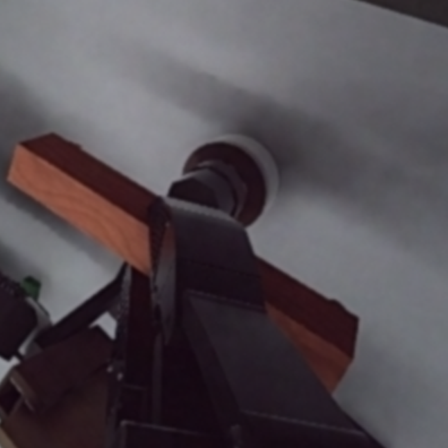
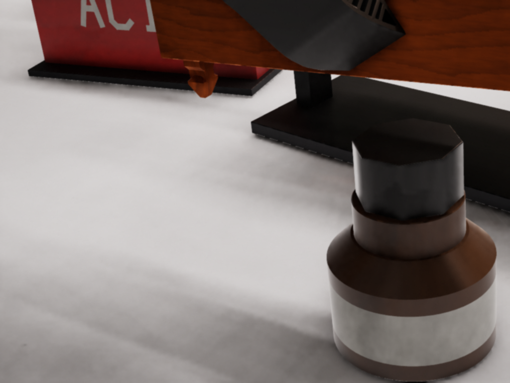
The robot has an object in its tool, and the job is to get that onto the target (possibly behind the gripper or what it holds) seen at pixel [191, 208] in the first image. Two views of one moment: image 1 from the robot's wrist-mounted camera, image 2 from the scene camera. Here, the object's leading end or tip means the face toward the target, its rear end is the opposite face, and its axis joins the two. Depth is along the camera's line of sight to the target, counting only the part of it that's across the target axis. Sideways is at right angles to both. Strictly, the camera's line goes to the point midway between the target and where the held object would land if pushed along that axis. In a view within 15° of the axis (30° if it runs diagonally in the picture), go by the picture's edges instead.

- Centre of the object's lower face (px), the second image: [391, 119]
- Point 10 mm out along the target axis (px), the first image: [182, 215]
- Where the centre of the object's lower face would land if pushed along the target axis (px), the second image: [392, 138]
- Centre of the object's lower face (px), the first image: [193, 217]
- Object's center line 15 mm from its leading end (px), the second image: [386, 70]
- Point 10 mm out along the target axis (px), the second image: [404, 109]
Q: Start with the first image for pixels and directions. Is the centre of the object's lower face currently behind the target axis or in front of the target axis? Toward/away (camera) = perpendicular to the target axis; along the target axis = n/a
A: In front
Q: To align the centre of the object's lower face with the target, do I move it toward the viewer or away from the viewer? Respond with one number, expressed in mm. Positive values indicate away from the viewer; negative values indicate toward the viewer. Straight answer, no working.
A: +2.2
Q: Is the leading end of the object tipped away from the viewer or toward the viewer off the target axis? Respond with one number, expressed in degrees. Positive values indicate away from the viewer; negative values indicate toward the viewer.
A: +1
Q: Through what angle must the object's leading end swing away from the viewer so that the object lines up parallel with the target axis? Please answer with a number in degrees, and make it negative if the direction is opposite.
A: -1
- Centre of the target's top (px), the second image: [406, 140]
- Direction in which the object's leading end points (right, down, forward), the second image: [0.15, 0.89, 0.42]
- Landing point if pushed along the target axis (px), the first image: [199, 213]
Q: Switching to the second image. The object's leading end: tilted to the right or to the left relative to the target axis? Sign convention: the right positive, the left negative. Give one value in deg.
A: +2
